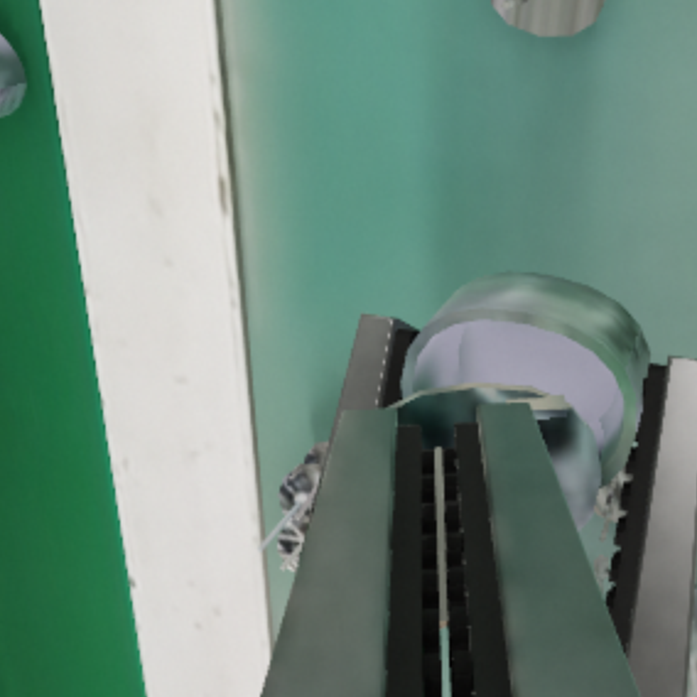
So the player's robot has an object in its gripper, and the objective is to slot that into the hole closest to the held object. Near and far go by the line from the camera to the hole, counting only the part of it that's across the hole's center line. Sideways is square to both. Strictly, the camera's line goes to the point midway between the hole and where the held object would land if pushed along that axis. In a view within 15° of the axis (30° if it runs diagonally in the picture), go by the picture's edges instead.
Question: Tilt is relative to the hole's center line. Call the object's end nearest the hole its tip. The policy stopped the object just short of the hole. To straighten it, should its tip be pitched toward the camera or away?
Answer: Its tip should be pitched toward the camera.
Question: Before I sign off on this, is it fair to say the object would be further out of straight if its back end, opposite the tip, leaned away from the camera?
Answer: No
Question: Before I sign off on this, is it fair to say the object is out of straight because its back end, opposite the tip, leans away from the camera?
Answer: No
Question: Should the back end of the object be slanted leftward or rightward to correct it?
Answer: It should be slanted leftward.
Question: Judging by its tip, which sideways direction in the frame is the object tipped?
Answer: Left
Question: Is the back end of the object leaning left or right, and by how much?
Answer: Right, 17.2°
